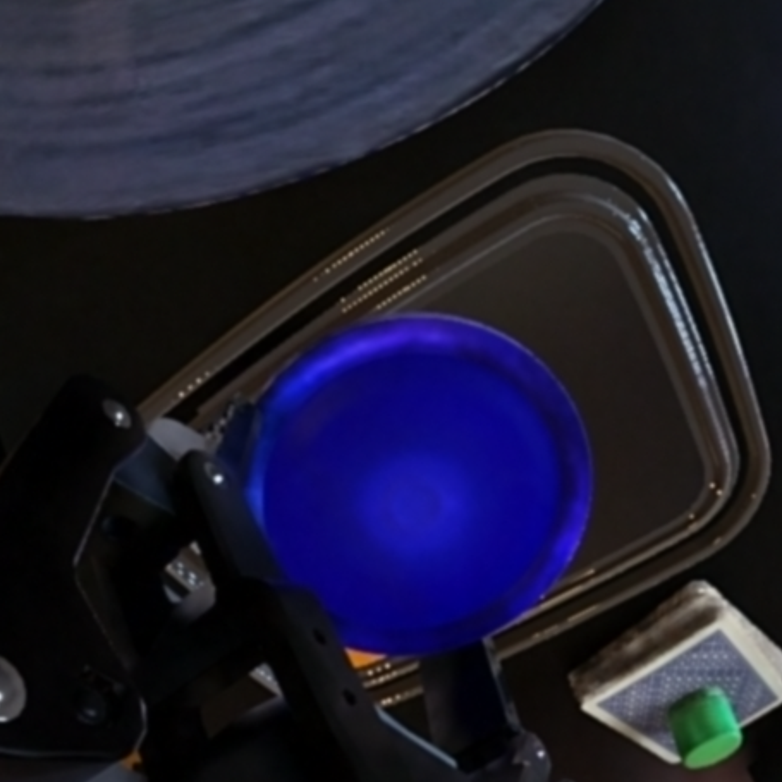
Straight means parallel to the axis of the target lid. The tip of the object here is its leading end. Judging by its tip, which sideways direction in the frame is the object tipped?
Left
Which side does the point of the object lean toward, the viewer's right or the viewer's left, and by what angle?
The viewer's left, 6°
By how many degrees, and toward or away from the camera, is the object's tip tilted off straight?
13 degrees, away from the camera.
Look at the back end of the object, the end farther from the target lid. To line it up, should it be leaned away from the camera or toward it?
Away
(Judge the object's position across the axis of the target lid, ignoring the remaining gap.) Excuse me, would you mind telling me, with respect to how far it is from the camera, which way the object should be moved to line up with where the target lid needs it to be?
Farther from the camera
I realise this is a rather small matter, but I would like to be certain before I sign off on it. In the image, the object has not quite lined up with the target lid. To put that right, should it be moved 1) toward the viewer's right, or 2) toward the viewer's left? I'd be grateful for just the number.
1
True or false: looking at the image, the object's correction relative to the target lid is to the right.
True
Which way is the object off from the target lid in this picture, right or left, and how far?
Left, 5.2 mm
